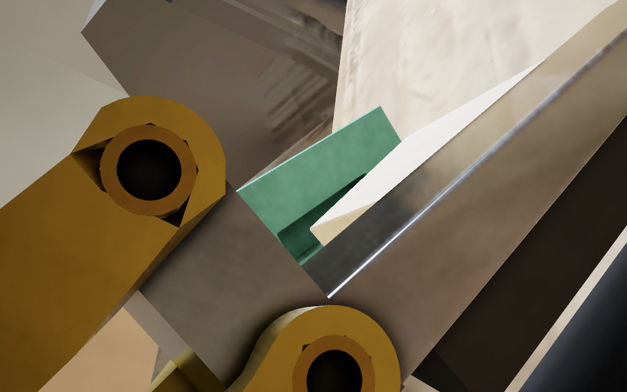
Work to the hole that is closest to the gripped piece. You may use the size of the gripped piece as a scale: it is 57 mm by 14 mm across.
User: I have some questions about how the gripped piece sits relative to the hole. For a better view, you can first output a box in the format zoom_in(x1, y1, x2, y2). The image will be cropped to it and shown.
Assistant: zoom_in(240, 110, 480, 350)
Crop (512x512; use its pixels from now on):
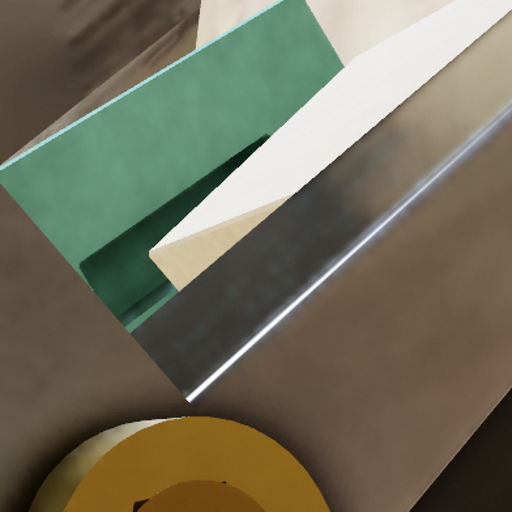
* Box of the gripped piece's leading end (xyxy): [145, 55, 403, 316]
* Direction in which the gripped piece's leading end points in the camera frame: [-0.34, 0.18, 0.92]
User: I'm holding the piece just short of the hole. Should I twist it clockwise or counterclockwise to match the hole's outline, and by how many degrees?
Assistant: Clockwise, 8.6 degrees.
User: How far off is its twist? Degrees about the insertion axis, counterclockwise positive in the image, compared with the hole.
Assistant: +8.6
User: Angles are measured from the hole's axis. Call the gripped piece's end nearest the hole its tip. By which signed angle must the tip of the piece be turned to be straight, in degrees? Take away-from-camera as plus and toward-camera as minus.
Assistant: -14.2°
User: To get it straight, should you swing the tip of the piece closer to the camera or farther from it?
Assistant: closer
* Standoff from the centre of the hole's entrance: 32.9 mm
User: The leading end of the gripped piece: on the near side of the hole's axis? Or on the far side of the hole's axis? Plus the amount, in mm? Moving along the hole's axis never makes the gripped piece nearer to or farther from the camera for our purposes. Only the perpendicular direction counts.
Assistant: Near side, 4.2 mm
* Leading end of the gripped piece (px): [281, 180]
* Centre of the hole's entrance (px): [198, 225]
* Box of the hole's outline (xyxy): [77, 132, 303, 332]
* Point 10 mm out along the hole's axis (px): [227, 213]
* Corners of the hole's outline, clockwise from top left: [77, 264], [267, 132], [303, 191], [118, 332]
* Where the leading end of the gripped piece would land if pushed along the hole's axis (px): [179, 224]
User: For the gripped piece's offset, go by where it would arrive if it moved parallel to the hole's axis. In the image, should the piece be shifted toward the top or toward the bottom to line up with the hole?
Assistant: Toward the bottom
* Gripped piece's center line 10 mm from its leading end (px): [306, 169]
